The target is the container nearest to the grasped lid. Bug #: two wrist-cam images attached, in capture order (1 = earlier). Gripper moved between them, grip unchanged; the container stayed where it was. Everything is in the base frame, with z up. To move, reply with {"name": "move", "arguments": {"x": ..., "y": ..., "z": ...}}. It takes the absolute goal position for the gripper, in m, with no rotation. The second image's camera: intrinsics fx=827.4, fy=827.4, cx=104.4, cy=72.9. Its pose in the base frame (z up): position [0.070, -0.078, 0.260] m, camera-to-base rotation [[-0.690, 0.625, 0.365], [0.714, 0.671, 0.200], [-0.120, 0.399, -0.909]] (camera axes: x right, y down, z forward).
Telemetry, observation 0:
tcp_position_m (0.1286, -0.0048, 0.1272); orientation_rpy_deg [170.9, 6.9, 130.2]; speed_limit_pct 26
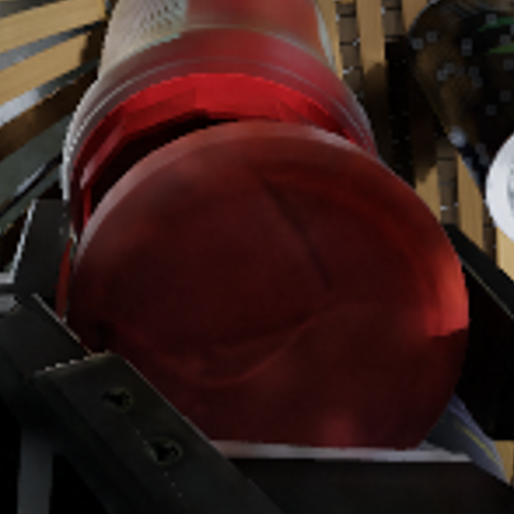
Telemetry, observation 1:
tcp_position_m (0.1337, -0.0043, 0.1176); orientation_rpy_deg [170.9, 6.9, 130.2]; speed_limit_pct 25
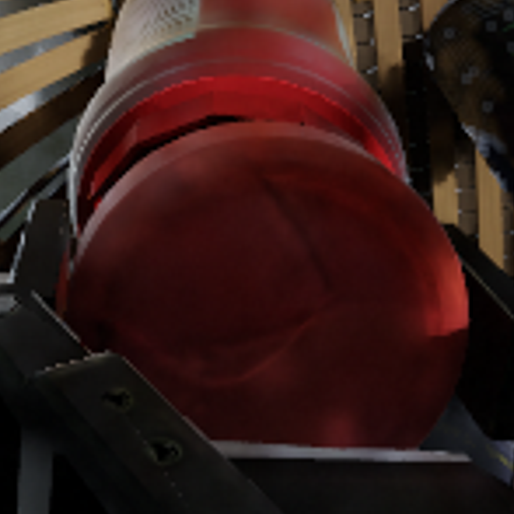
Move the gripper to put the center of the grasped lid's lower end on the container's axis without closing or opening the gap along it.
{"name": "move", "arguments": {"x": 0.1347, "y": -0.0077, "z": 0.1176}}
